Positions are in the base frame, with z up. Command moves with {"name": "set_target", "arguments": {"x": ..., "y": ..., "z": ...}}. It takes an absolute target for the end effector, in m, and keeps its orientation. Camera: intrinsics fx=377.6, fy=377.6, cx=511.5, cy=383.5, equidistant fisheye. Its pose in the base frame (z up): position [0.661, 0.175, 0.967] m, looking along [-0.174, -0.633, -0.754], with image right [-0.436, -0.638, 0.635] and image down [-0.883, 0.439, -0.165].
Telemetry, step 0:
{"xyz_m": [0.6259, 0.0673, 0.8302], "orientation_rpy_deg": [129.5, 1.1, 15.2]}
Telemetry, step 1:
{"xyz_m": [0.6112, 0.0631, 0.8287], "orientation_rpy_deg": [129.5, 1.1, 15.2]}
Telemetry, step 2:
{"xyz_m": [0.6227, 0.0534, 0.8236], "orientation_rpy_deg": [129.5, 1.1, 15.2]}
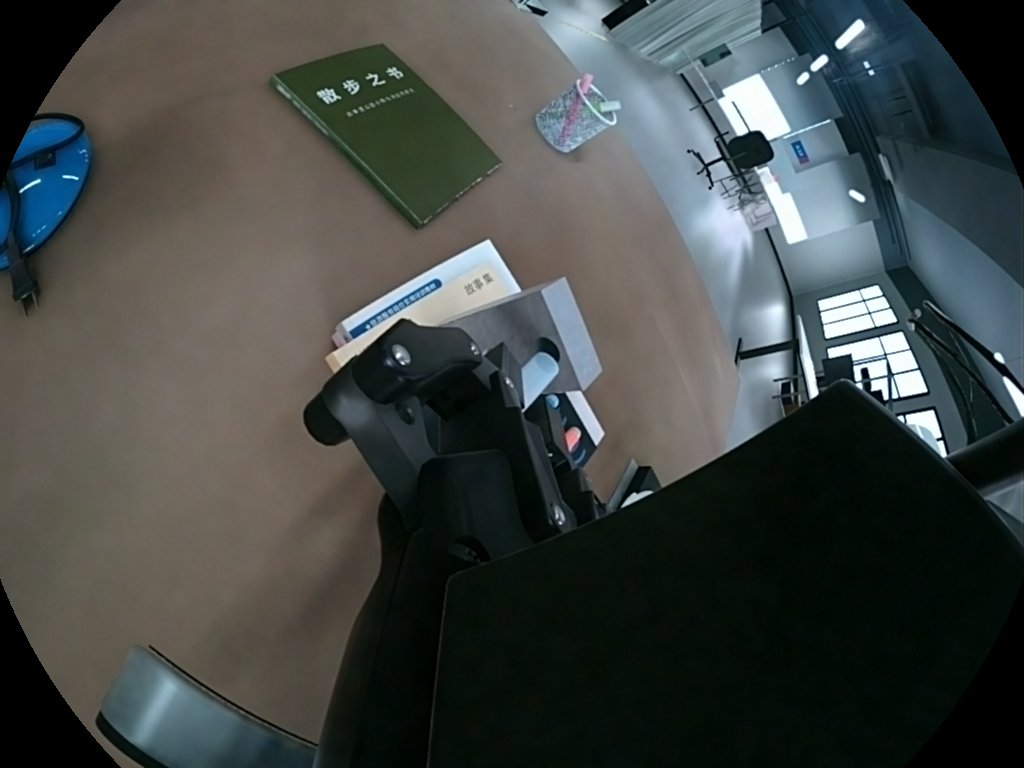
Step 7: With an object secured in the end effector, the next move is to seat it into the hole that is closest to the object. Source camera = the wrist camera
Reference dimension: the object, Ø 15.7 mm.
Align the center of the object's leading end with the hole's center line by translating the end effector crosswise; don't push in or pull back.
{"name": "set_target", "arguments": {"x": 0.6287, "y": 0.0538, "z": 0.8257}}

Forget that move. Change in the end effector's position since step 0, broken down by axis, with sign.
[-0.0032, -0.0139, -0.0066]

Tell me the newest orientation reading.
[129.5, 1.1, 15.2]
